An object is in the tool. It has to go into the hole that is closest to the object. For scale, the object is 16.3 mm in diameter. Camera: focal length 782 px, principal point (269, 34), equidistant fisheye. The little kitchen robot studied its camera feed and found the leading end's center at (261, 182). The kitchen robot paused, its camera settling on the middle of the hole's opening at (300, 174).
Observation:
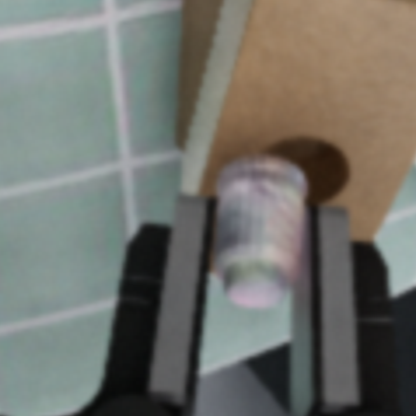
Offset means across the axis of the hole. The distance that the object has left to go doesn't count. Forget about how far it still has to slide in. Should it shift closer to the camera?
No
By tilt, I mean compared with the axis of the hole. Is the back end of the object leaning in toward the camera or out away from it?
away
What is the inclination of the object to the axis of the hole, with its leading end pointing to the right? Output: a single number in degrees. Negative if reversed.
4
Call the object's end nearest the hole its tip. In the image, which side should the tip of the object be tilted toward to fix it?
Left
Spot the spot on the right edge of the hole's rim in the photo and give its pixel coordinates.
(350, 170)
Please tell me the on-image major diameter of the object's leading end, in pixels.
89 px
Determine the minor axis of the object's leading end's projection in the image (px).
58 px
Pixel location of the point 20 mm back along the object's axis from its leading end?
(256, 272)
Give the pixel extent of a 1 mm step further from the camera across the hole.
3.8
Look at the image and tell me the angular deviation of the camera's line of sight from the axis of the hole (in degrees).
44 degrees
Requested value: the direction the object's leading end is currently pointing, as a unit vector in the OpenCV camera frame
[0.04, -0.62, 0.78]
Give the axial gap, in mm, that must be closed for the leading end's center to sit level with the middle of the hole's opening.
3.1 mm
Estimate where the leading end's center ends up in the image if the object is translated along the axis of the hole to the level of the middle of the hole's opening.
(261, 170)
